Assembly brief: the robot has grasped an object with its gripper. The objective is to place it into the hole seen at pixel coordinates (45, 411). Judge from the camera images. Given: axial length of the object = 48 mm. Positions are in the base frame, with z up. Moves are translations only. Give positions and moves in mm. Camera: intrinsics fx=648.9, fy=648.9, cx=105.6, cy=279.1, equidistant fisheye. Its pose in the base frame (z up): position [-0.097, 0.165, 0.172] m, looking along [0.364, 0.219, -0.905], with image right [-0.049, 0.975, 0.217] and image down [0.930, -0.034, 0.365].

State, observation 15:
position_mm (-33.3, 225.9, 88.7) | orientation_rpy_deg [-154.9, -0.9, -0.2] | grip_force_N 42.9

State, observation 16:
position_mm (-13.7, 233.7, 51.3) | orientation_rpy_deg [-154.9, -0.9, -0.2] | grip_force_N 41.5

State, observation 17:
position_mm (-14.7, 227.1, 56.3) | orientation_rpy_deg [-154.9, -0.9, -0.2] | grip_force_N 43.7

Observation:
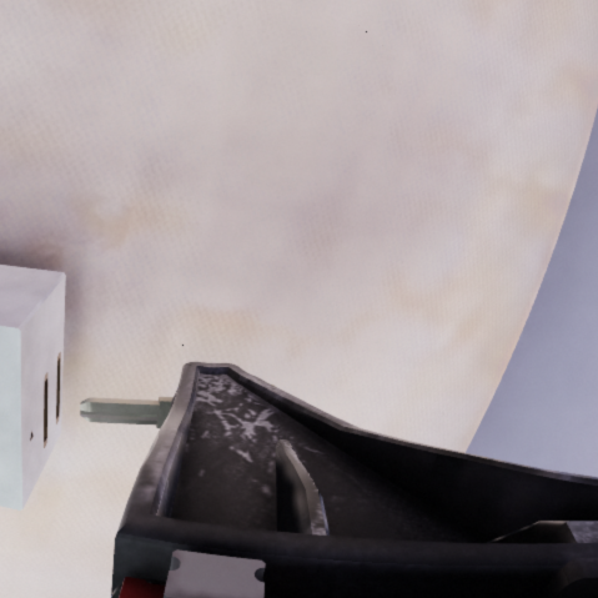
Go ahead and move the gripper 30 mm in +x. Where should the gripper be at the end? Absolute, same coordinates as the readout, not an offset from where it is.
(15.3, 227.1, 56.3)
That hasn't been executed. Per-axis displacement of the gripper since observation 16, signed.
(-1.0, -6.6, 5.0)
